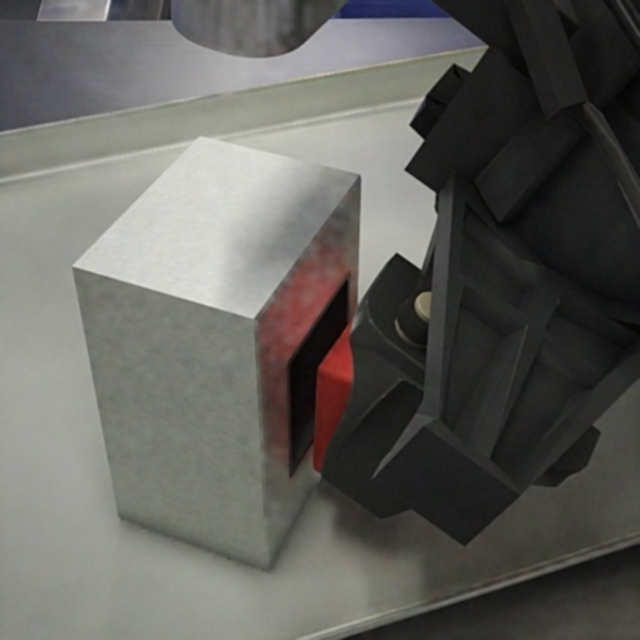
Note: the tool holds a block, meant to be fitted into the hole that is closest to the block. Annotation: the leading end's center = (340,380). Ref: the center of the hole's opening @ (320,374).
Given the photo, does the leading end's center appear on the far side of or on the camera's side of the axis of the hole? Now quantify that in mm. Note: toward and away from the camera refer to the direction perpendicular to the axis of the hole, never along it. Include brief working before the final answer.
Leading end at (340,380), hole at (320,374)
Gap along the axis ≈ 2.8 mm
Pushed straight in, it lands at (331,377)
Its miss has a component of 11.4 px away from the camera
Scale that way ≈ 1.06 px/mm
Offset = 11.4 / 1.06 = 10.8 mm
Answer: Far side, 10.8 mm
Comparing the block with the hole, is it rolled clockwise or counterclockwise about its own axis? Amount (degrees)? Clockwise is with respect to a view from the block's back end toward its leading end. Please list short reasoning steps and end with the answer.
Across its leading end, its midline runs from (337,429) to (344,326)
Matched to the hole, that would run from (338,428) to (343,328)
So it's rolled about 2° clockwise
Answer: Clockwise, 2°
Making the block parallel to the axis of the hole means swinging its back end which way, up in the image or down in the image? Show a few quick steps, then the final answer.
Leading end at (340,380)
10 mm back along its center line: (374,391)
If it were straight, that would be at (375,390)
The difference has a component of 1.1 px down in the image
At about 3.74 px/mm, that's 1.1 / 3.74 = 0.3 mm
Its back end leans asin(0.3 / 10) = 2° that way, so its leading end points up in the image
Answer: Up
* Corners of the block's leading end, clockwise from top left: (370,289), (362,391), (310,472), (315,367)
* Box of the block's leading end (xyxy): [310, 289, 370, 472]
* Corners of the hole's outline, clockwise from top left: (348,277), (345,382), (292,472), (289,364)
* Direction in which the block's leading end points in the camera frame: [-0.91, -0.29, 0.30]
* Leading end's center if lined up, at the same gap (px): (330,377)
